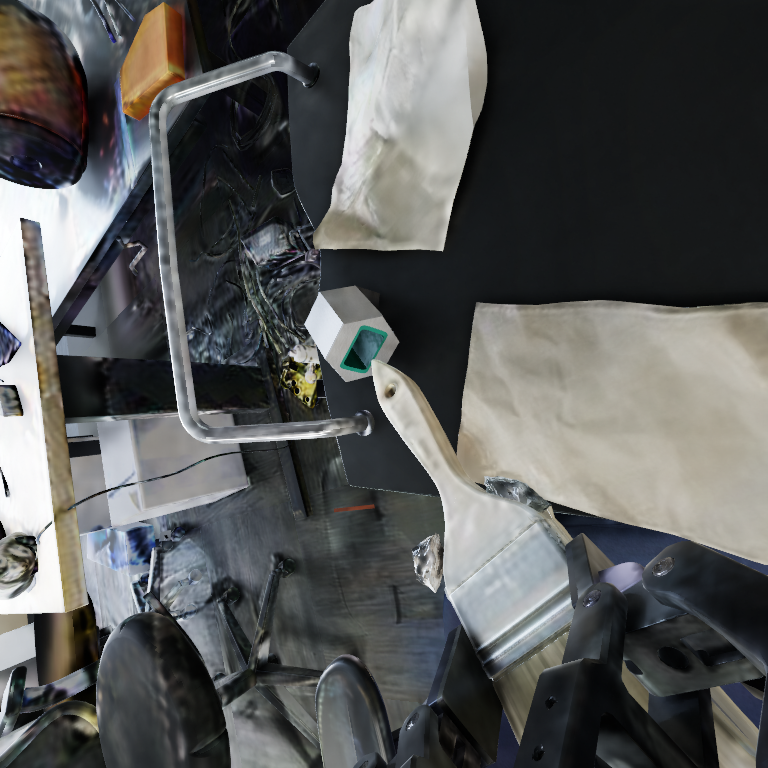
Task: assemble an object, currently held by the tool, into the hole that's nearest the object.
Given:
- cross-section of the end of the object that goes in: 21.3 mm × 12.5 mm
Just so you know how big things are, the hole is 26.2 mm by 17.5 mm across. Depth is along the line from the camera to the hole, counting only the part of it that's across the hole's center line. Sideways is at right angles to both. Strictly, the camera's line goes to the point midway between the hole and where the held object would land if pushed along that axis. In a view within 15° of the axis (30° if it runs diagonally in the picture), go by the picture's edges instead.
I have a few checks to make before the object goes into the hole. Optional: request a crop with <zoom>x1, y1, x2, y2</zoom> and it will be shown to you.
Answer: <zoom>350, 300, 510, 460</zoom>
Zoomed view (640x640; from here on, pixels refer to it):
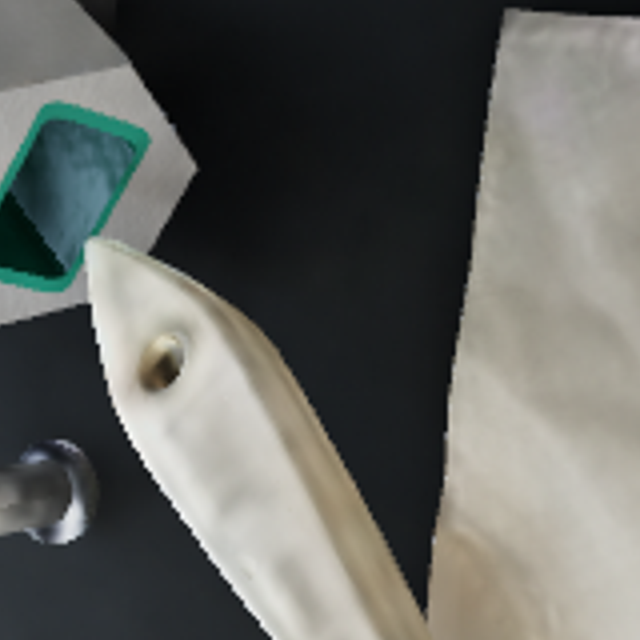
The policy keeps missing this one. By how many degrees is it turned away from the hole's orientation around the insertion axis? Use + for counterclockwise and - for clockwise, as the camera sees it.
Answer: -10°
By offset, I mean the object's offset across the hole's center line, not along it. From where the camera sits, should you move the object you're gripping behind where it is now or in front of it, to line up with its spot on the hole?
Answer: In front
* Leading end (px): (114, 251)
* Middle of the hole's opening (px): (55, 201)
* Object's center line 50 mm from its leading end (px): (258, 477)
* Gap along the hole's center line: 12.1 mm
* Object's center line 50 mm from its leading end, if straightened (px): (275, 461)
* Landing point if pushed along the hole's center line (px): (82, 209)
